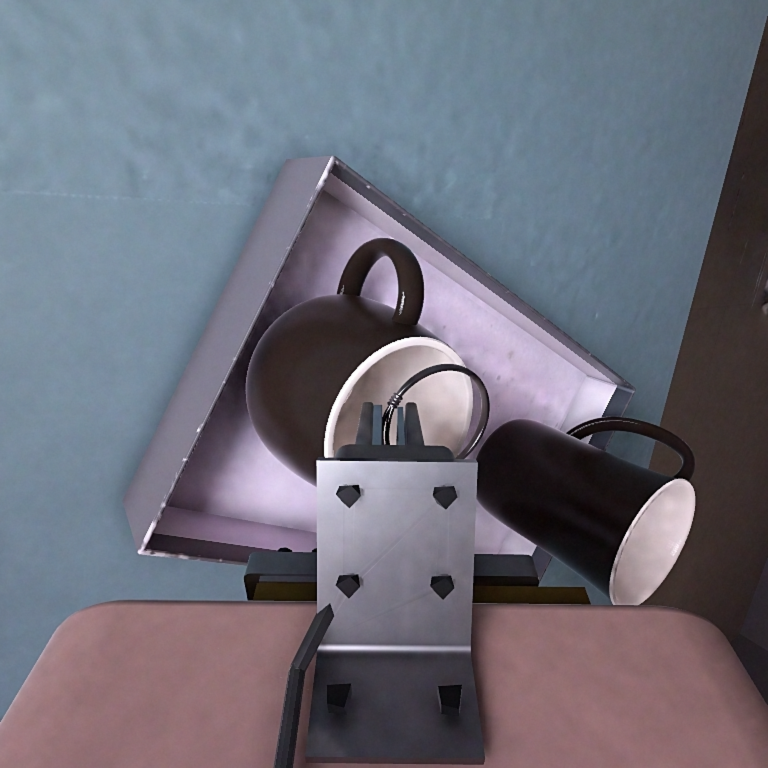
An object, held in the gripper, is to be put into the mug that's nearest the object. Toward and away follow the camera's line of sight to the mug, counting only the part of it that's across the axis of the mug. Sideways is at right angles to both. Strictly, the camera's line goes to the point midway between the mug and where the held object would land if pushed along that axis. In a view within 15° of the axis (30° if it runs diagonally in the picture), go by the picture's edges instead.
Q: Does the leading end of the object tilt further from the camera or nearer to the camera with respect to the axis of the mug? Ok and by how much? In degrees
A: 5.7 deg further

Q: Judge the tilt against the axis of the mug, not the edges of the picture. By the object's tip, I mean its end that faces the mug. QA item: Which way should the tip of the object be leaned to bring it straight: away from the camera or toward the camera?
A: The tip should be leaned 5.7° toward the camera.

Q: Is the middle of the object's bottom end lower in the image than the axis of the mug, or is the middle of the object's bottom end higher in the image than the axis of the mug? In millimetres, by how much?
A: 7.1 mm higher

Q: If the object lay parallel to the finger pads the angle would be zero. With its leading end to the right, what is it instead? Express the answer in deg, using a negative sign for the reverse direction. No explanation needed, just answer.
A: -26.6
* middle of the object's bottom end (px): [432, 421]
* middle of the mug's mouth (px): [406, 427]
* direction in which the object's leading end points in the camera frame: [-0.45, -0.37, 0.82]
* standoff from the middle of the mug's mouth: 10.4 mm
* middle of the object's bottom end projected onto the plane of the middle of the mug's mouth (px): [415, 411]
